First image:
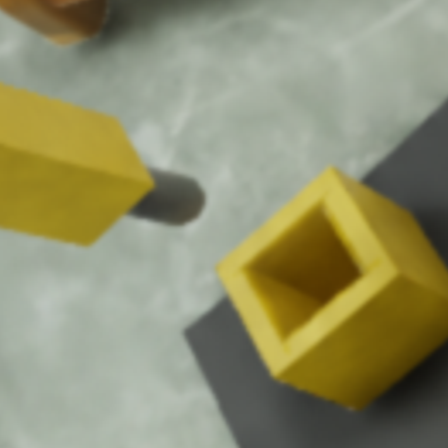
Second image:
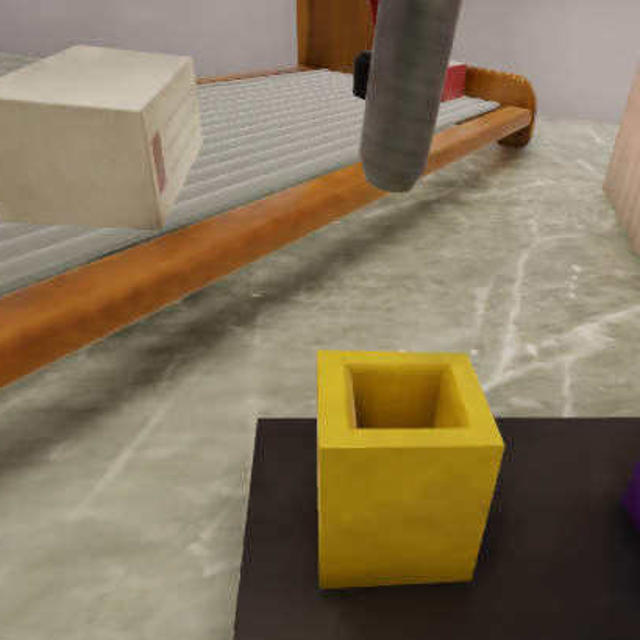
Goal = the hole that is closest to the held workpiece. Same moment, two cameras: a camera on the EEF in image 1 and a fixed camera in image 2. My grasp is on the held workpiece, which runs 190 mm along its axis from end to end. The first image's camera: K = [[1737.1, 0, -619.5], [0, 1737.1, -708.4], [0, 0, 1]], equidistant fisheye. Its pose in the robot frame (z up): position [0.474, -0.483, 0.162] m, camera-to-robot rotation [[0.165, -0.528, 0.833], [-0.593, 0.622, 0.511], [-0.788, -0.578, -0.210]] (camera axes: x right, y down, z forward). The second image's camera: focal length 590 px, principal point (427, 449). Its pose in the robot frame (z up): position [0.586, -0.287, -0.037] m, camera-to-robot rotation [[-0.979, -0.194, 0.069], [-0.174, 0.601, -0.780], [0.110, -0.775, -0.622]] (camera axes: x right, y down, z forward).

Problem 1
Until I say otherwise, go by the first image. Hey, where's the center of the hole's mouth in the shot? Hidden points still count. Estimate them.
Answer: (303, 270)
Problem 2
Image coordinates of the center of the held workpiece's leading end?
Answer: (191, 203)
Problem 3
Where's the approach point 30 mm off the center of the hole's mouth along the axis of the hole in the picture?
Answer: (207, 221)
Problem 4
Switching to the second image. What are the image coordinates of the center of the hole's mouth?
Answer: (403, 393)
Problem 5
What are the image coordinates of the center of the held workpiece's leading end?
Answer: (388, 183)
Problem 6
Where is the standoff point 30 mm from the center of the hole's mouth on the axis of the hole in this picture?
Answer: (424, 188)
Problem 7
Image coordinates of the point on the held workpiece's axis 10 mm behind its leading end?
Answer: (404, 90)
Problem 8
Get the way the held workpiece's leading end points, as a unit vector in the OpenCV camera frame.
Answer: [-0.22, 0.69, 0.69]
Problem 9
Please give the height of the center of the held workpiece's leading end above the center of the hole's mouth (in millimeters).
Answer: 30.4
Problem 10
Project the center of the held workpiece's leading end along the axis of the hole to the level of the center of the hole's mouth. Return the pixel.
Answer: (374, 395)
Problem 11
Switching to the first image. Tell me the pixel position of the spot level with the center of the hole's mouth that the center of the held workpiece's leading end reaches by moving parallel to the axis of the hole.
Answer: (289, 254)
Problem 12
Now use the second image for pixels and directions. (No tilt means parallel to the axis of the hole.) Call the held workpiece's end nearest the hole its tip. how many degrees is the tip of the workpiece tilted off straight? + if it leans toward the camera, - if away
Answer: -6°
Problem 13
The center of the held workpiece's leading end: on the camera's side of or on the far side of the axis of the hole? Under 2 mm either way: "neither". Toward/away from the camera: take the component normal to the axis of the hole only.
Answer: neither
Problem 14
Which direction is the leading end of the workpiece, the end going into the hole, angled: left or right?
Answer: left
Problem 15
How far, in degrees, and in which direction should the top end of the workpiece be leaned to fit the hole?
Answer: 6° to the left
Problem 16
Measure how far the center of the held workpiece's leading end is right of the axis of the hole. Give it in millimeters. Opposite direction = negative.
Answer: -4.3
